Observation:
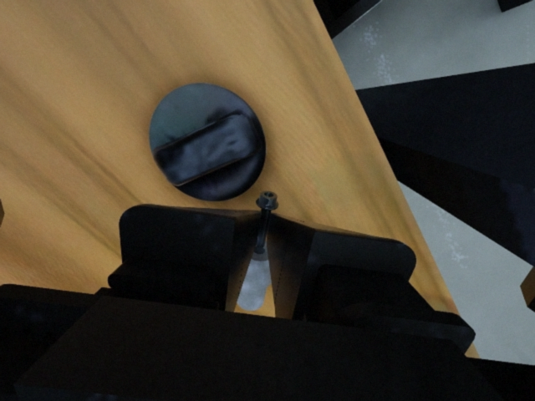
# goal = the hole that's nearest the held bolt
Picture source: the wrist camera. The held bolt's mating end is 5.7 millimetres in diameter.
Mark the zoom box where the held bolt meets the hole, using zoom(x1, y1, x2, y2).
zoom(210, 180, 310, 280)
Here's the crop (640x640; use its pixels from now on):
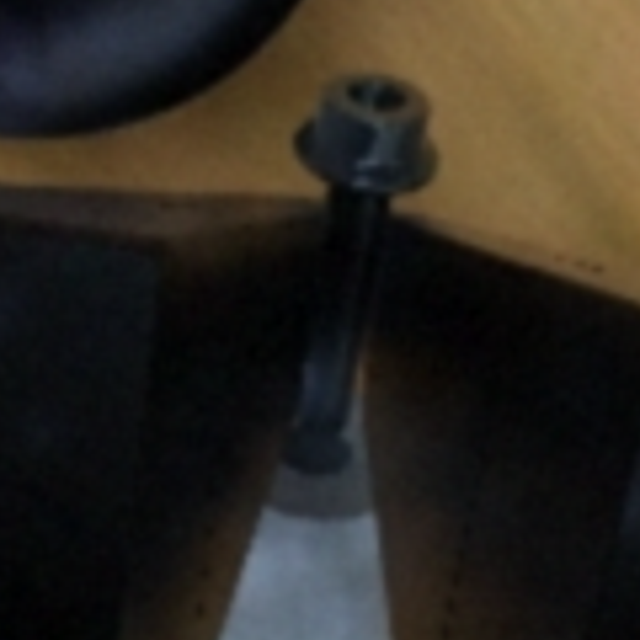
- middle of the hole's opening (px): x=312, y=449
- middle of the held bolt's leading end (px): x=321, y=417
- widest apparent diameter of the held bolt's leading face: 57 px
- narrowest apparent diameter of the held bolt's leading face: 38 px
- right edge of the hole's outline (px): x=352, y=456
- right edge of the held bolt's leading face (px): x=350, y=422
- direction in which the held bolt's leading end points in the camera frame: [-0.15, 0.87, 0.47]
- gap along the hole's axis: 0.27 cm
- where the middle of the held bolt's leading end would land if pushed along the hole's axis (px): x=317, y=438
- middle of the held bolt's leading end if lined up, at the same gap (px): x=316, y=428
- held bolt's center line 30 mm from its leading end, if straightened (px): x=370, y=151
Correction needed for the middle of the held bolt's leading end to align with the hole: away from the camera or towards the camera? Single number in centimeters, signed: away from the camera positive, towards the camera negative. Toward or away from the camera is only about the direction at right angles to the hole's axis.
-0.19
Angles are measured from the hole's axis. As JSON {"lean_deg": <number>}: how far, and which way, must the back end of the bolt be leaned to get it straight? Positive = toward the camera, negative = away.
{"lean_deg": -3}
